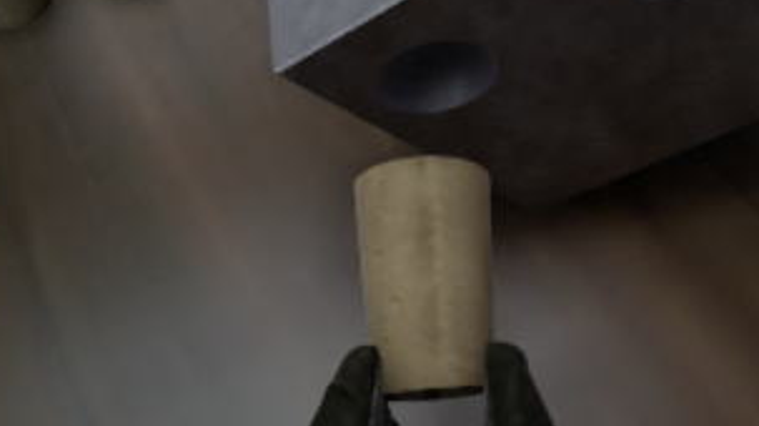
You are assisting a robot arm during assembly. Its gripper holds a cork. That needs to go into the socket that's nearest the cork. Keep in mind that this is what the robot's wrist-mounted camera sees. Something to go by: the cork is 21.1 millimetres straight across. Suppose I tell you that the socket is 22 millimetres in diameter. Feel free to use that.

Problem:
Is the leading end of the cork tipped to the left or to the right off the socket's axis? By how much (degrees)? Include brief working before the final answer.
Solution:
Leading end at (422, 182)
30 mm back along its center line: (434, 391)
If it were straight, that would be at (461, 385)
The difference has a component of 27.9 px to the left
At about 7.5 px/mm, that's 27.9 / 7.5 = 3.7 mm
Its rear end leans asin(3.7 / 30) = 7° that way, so its leading end points to the right
Answer: right, 7°

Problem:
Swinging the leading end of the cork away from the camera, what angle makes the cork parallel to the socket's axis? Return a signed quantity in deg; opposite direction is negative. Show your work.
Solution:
If it were straight, the cork would be seen about 65° from end-on
It's seen about 69° from end-on
Its rear end leans 69 - 65 = 4° further from the camera, so its leading end points nearer to the camera
Answer: 4

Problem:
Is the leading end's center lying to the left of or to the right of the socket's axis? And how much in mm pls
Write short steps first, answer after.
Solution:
Leading end at (422, 182), socket at (436, 79)
Gap along the axis ≈ 19.4 mm
Pushed straight in, it lands at (402, 80)
Its miss has a component of 33.4 px to the left
Scale that way ≈ 5.77 px/mm
Offset = 33.4 / 5.77 = 5.8 mm
Answer: left, 5.8 mm

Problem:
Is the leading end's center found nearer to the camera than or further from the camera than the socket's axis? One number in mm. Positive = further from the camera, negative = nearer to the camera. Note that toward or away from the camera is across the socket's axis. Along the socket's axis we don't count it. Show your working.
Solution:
Leading end at (422, 182), socket at (436, 79)
Gap along the axis ≈ 19.4 mm
Pushed straight in, it lands at (402, 80)
Its miss has a component of 6.4 px nearer to the camera
Scale that way ≈ 3.15 px/mm
Offset = 6.4 / 3.15 = 2.0 mm
Answer: -2.0

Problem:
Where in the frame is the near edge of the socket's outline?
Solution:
(430, 43)

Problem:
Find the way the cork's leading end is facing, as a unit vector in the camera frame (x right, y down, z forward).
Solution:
[-0.08, -0.86, 0.50]

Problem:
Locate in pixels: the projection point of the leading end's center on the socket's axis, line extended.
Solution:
(458, 179)

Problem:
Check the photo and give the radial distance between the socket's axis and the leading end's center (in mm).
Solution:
6.1 mm
